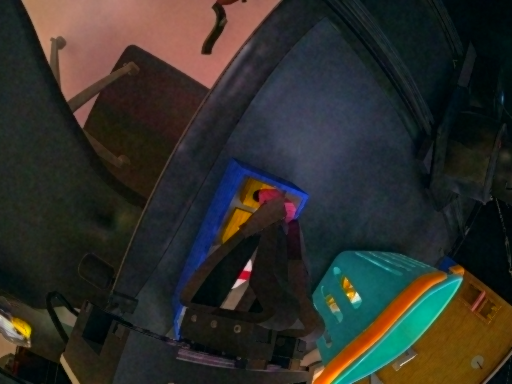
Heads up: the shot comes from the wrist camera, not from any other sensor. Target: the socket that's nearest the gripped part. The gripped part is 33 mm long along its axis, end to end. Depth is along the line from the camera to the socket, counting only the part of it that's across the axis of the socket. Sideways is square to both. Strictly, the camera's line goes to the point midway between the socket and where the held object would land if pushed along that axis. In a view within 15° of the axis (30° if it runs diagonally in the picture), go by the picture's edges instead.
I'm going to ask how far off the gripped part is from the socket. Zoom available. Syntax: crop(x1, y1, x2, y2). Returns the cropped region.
crop(220, 150, 320, 250)
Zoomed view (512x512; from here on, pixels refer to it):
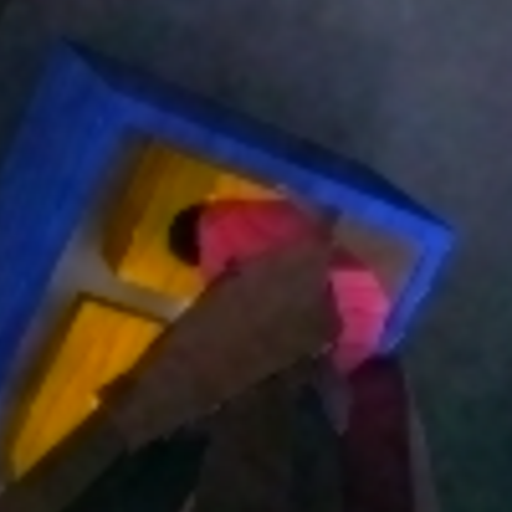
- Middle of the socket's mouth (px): [203, 236]
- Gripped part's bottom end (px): [221, 221]
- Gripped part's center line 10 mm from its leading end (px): [250, 250]
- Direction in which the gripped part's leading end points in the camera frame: [-0.40, -0.41, 0.82]
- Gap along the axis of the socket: 8.7 mm
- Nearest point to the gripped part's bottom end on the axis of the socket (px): [222, 259]
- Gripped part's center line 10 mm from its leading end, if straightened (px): [246, 248]
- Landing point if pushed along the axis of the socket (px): [201, 200]

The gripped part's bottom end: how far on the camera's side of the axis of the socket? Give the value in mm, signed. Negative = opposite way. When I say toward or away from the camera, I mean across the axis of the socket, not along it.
5.2

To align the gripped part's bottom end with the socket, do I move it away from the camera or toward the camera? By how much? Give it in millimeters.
Away, 5.2 mm
